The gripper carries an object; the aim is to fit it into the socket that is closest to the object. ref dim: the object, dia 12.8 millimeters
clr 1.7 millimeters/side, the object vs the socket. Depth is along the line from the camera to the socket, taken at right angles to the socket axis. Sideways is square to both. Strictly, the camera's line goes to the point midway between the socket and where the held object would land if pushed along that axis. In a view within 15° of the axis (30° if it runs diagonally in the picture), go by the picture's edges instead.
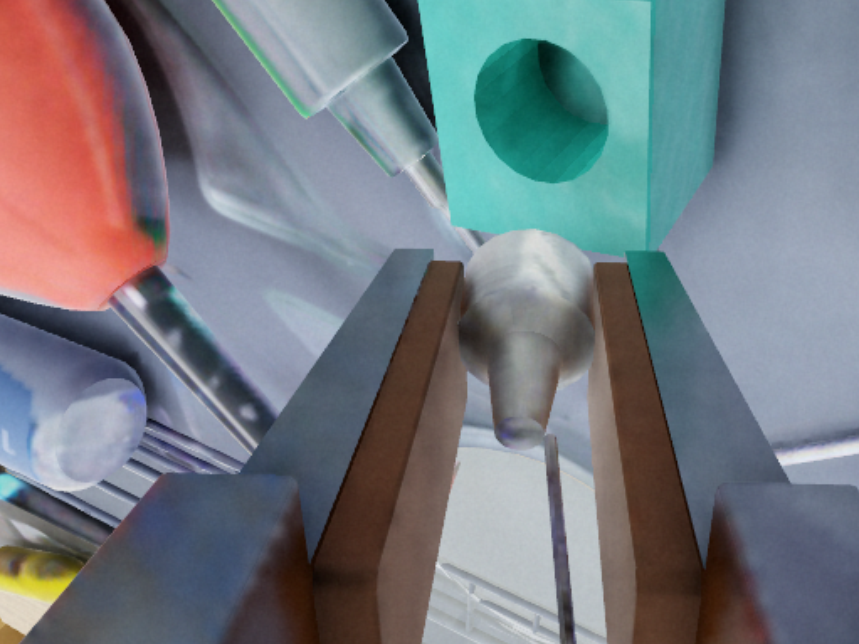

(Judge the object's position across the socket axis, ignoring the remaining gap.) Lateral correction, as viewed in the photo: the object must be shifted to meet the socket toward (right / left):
Left

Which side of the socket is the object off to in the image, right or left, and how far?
Right, 11.2 mm

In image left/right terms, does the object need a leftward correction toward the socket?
Yes

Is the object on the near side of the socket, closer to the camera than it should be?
No

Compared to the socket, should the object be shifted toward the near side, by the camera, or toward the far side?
Toward the near side, 1.4 mm.

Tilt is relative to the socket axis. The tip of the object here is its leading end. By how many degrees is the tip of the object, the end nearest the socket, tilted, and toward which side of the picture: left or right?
20° to the left

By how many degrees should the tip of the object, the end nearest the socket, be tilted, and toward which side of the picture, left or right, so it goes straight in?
20° to the right
